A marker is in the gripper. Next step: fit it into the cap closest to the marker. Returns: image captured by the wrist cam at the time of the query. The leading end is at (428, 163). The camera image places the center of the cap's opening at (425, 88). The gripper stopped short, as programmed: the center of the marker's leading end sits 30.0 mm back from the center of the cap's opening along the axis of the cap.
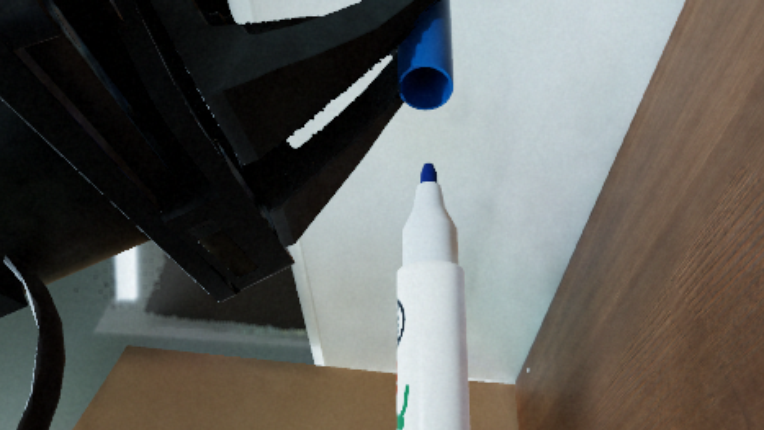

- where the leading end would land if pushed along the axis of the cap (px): (428, 64)

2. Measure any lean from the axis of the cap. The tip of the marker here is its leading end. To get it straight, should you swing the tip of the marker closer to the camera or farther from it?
farther

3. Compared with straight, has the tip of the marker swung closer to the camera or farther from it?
closer
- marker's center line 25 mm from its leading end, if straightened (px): (428, 257)

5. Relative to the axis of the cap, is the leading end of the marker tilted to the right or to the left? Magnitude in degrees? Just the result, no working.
1° left

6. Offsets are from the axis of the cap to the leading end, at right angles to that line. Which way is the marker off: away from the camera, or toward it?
toward

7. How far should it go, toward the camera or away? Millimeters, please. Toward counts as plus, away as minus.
-7.4 mm
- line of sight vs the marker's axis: 57°
